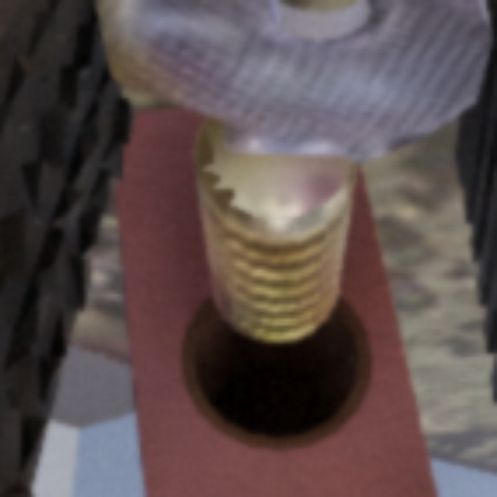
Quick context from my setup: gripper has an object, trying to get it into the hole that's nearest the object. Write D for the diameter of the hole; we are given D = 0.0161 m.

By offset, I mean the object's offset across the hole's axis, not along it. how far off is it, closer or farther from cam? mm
farther, 6.4 mm
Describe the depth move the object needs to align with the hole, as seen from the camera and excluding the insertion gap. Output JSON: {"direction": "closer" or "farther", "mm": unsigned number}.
{"direction": "closer", "mm": 6.4}
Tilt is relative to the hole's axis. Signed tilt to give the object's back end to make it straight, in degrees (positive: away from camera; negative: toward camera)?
+3°
